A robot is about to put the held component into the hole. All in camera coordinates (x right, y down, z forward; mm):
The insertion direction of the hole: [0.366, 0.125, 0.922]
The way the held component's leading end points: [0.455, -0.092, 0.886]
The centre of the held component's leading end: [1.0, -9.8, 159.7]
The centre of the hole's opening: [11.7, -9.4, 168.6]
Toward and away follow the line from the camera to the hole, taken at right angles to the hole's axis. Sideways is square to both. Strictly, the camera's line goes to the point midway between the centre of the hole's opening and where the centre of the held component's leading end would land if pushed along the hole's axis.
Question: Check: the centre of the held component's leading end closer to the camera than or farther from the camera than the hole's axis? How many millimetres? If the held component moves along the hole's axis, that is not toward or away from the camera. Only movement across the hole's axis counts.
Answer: farther, 5 mm
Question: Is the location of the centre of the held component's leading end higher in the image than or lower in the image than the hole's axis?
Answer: lower
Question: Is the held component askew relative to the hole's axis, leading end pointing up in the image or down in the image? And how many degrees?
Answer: up, 14°
